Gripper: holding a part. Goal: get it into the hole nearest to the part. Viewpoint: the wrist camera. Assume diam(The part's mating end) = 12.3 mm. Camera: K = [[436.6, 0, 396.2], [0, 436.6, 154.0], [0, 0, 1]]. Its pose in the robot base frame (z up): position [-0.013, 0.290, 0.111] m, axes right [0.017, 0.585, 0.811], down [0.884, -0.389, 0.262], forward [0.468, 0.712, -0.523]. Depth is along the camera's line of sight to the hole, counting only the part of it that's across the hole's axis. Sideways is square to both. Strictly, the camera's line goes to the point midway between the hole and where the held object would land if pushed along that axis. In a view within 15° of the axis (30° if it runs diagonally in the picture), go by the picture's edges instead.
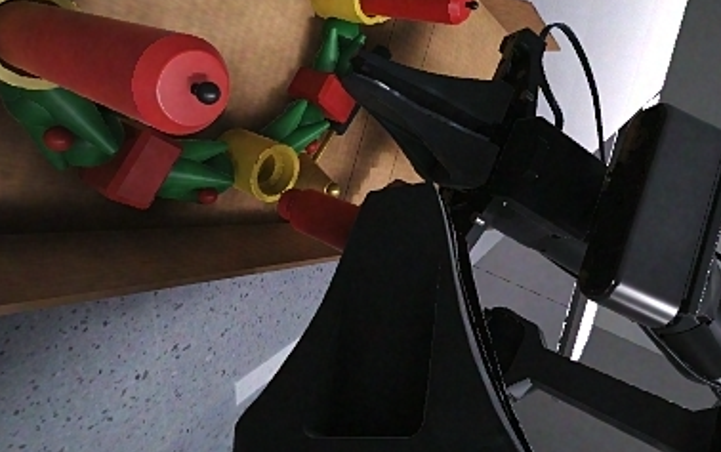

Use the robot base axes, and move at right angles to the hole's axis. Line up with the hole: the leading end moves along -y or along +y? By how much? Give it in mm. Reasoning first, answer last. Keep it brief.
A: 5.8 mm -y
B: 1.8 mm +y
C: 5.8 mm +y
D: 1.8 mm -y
Move toward the bottom of the picture ≈ -8.2 mm, along [0.71, -0.71, 0.00]
Move to the far side ≈ -0.1 mm, along [0.71, 0.71, 0.00]
y: -8.2 × -0.71 + -0.1 × 0.71 = 5.8 mm
Answer: C

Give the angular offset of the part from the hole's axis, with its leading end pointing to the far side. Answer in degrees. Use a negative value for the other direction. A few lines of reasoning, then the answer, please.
If it were straight, the part would be seen about 48° from end-on
It's seen about 42° from end-on
Its rear end leans 48 - 42 = 6° to the near side, so its leading end points to the far side
Answer: +6

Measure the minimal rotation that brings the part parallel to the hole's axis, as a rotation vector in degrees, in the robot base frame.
[-3, 5, 0]

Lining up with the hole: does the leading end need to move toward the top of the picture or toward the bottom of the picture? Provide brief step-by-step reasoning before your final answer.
Leading end at [289, 202], hole at [276, 173]
Gap along the axis ≈ 12.6 mm
Pushed straight in, it lands at [267, 192]
Its miss has a component of 21.0 px toward the bottom of the picture
Scale that way ≈ 2.57 px/mm
Offset = 21.0 / 2.57 = 8.2 mm
Answer: Up

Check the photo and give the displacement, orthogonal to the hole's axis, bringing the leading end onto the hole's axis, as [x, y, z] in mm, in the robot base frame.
[-5.8, 5.8, 0.0]

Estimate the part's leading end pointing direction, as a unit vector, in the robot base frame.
[0.09, 0.05, -0.99]

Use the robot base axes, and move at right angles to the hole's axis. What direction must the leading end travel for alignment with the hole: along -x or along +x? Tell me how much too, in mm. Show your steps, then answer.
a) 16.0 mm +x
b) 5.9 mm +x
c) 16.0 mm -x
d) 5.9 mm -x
Move toward the bottom of the picture ≈ -8.2 mm, along [0.71, -0.71, 0.00]
Move to the far side ≈ -0.1 mm, along [0.71, 0.71, 0.00]
x: -8.2 × 0.71 + -0.1 × 0.71 = -5.9 mm
Answer: d

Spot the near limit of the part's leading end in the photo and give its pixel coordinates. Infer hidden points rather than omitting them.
[277, 197]

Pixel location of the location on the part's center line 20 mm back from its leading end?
[324, 217]

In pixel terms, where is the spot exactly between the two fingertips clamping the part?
[420, 212]

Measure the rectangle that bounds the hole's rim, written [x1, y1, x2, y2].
[257, 151, 294, 195]

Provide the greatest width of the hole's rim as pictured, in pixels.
47

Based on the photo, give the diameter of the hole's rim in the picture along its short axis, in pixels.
34

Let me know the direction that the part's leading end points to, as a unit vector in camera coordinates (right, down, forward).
[-0.77, -0.20, 0.60]

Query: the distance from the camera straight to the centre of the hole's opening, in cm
18.0 cm

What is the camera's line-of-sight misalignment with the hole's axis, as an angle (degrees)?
45

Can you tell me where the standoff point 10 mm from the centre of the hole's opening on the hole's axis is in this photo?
[294, 180]

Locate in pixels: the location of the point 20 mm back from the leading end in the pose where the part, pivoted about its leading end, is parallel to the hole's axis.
[327, 220]
